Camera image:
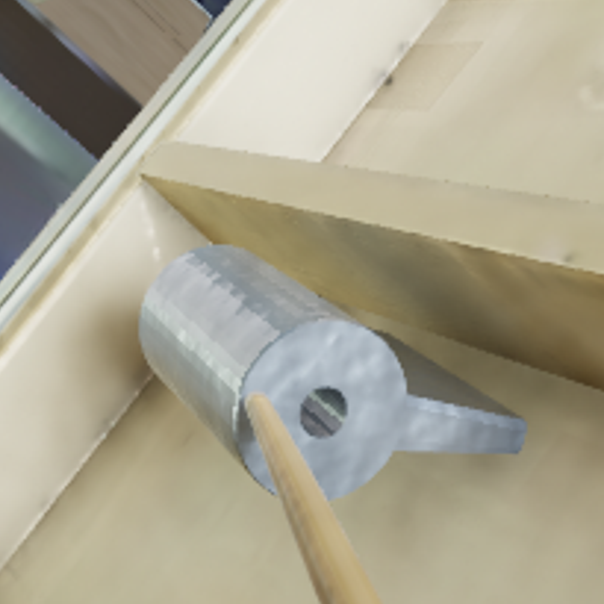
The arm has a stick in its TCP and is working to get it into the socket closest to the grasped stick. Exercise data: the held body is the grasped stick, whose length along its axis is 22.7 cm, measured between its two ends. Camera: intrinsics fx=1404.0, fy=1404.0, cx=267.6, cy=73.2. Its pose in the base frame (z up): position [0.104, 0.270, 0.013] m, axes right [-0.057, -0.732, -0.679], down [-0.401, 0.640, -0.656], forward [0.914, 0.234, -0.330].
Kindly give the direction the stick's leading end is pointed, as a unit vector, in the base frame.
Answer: [0.97, 0.25, -0.06]
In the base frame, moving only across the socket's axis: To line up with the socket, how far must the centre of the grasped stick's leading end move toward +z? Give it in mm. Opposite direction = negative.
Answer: -9.4
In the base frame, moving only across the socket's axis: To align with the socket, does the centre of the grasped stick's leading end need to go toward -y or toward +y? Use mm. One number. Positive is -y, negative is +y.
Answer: 4.3
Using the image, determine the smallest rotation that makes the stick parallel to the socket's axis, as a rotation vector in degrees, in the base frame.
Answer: [1, -3, 10]
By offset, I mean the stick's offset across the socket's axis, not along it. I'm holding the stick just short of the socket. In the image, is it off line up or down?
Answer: up
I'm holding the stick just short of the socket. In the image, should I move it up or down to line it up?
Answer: down
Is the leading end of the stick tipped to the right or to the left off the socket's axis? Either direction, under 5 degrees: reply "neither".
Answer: right
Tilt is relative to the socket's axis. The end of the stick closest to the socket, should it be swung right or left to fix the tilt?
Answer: It should be swung left.
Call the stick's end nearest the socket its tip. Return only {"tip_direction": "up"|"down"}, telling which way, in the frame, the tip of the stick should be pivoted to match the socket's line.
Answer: {"tip_direction": "down"}
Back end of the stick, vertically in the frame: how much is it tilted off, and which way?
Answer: 5°, down
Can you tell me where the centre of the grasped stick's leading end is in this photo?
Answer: x=256, y=401
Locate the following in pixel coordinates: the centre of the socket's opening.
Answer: x=323, y=412
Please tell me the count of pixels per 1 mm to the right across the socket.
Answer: 6.8
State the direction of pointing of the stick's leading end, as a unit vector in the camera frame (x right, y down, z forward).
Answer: [-0.20, -0.19, 0.96]
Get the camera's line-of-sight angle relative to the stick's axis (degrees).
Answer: 26 degrees
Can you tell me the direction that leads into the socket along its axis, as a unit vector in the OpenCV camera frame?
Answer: [-0.35, -0.10, 0.93]
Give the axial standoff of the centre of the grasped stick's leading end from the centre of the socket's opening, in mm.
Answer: 0.9 mm
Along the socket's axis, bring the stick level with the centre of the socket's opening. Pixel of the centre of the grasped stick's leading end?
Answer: x=254, y=399
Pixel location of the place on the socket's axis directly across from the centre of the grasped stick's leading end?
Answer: x=326, y=414
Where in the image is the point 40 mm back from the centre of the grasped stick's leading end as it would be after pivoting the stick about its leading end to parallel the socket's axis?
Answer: x=386, y=521
